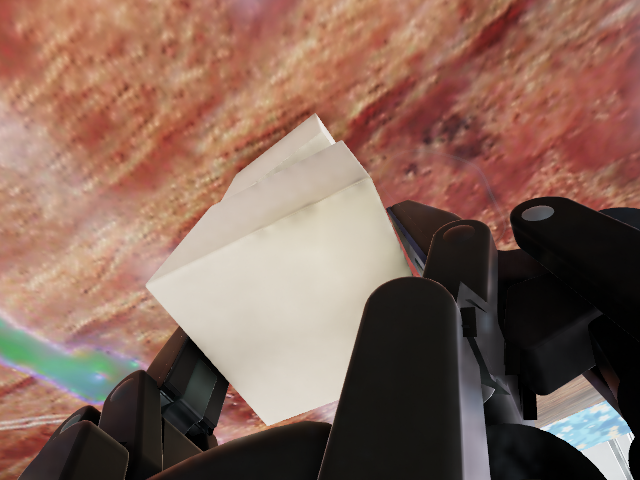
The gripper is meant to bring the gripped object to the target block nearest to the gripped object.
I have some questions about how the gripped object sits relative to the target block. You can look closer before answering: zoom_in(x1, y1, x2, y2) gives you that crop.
zoom_in(150, 90, 460, 400)
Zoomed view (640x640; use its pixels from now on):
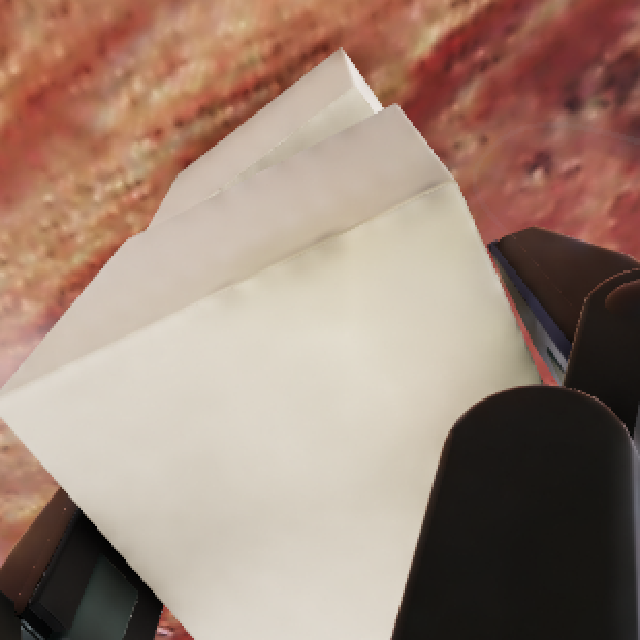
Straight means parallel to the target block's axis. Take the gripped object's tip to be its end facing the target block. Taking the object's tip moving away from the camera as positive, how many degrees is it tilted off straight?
4°
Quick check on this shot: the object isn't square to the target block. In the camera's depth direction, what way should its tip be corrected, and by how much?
Toward the camera, 4°
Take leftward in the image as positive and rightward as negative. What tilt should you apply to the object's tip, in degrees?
2°
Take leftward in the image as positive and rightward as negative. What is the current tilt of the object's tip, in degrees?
-2°
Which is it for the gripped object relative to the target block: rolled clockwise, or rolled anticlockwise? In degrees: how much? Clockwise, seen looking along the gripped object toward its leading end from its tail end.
Clockwise, 10°
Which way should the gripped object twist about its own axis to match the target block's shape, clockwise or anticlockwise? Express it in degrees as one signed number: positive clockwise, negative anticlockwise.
-10
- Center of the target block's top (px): (325,282)
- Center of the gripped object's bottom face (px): (326,299)
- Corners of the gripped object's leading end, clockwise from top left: (124,240), (397,101), (508,352), (270,455)
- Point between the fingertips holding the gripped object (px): (326,364)
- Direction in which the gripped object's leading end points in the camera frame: [-0.03, -0.42, 0.91]
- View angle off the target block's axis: 26°
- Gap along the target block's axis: 8 mm
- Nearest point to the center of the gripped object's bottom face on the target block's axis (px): (327,299)
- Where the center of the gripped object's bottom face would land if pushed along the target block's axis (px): (324,282)
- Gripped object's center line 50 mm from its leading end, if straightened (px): (337,461)
